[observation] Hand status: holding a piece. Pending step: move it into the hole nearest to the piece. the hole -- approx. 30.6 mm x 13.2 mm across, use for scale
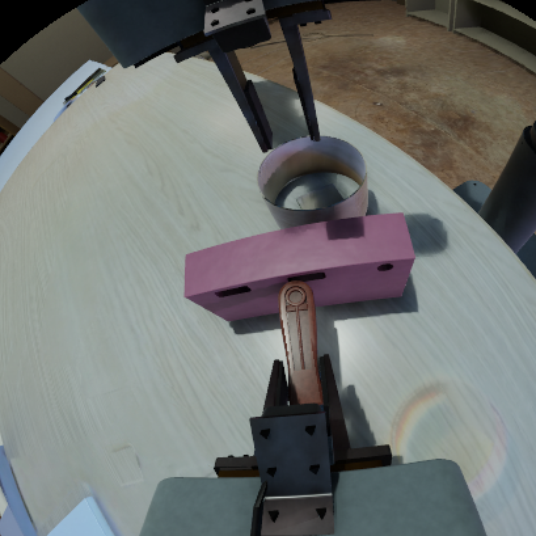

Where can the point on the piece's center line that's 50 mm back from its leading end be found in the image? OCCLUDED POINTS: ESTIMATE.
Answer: (300, 342)
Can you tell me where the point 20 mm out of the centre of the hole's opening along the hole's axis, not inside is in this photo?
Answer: (308, 301)
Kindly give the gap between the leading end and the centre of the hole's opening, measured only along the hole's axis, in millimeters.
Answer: 0 mm
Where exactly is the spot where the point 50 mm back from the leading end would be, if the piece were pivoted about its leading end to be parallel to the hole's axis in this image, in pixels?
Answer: (300, 342)
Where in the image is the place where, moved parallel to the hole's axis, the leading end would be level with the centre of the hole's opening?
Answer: (294, 281)
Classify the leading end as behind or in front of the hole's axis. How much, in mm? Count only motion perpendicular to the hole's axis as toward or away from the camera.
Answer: Unclear from this view: somewhere between 3 mm in front and 8 mm behind. A closer look or another angle would help.
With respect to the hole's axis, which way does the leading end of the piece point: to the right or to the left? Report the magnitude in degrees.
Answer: left, 0.3°
